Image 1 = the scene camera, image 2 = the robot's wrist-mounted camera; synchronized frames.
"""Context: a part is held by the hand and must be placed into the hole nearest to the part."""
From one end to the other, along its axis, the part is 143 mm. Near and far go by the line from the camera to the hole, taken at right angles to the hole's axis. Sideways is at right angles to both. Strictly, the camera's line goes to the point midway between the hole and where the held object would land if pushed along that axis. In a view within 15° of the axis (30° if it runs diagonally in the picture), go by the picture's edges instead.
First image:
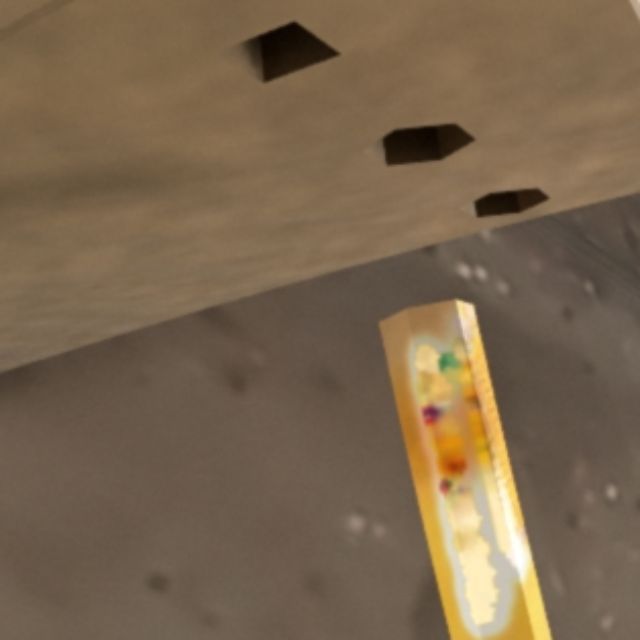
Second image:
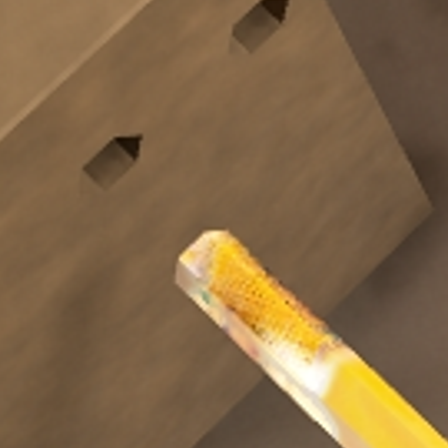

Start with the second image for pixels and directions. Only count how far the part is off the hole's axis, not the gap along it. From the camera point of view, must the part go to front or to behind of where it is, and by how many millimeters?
To front, 2 mm
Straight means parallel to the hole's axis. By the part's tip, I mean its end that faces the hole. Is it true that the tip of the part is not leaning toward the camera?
Yes
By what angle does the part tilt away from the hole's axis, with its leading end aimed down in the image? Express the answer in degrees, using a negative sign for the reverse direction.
1
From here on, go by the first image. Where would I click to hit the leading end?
[426, 313]
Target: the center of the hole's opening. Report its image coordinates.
[419, 145]
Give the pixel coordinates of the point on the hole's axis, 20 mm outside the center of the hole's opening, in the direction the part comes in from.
[455, 370]
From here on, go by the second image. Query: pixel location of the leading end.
[200, 255]
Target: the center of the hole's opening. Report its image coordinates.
[109, 165]
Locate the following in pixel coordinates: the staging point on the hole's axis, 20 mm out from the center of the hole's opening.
[227, 283]
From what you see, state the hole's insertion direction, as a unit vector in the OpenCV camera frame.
[-0.72, -0.66, 0.22]
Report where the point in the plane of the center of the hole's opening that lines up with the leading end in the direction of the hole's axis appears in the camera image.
[114, 169]
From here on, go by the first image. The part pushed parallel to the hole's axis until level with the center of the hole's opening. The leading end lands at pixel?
[401, 151]
